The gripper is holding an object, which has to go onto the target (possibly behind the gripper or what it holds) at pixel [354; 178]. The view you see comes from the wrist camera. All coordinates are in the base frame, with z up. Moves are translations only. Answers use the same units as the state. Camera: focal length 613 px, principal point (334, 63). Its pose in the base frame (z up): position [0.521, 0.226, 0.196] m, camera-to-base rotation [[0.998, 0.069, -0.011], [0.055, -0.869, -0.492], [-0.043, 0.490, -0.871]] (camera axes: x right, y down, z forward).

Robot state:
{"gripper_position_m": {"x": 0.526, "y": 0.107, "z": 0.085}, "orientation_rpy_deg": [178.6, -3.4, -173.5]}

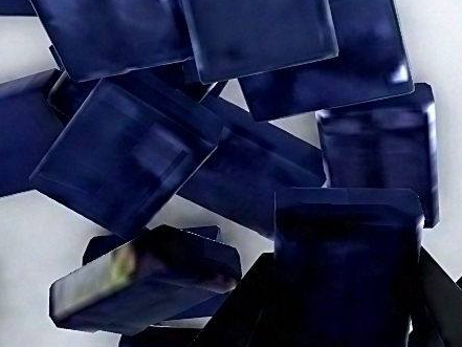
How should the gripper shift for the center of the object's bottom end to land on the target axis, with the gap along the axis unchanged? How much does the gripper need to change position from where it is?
{"x": 0.003, "y": 0.002, "z": 0.000}
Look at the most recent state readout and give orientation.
[178.6, -3.4, -173.5]
